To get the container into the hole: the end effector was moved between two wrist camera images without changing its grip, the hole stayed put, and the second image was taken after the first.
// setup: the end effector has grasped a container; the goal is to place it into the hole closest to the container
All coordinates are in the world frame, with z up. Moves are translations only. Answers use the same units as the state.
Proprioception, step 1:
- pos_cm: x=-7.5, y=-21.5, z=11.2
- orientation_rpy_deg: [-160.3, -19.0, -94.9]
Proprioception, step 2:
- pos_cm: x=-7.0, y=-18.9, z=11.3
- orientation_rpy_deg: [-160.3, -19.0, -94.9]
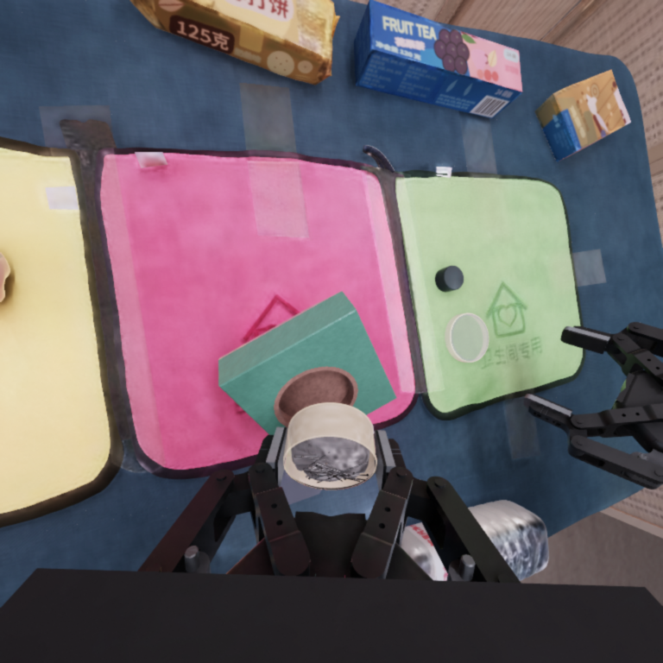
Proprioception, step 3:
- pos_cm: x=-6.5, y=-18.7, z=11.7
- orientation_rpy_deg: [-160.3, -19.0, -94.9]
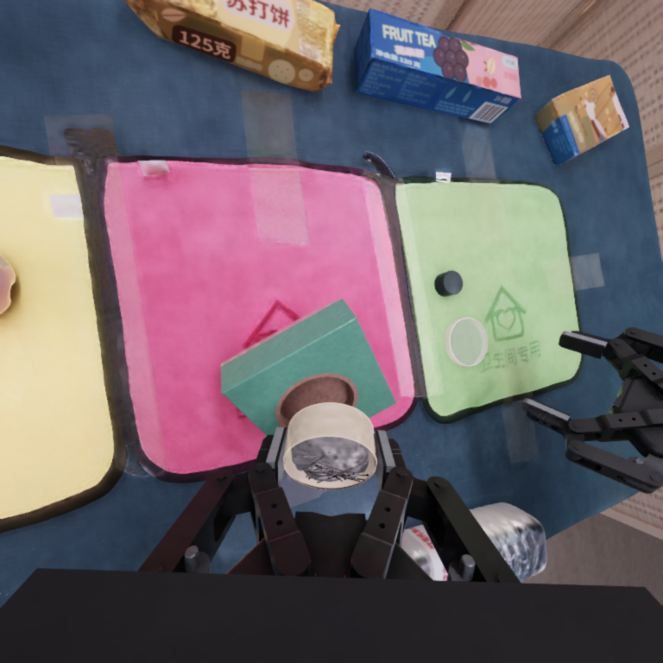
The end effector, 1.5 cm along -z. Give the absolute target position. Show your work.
Now at x=-6.5, y=-18.7, z=11.7
Move by x=0.0, y=0.0, z=-1.5
x: -6.5 + 0.0 = -6.5
y: -18.7 + 0.0 = -18.7
z: 11.7 - 1.5 = 10.2
So: x=-6.5, y=-18.7, z=10.2

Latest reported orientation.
[-160.3, -19.0, -94.9]
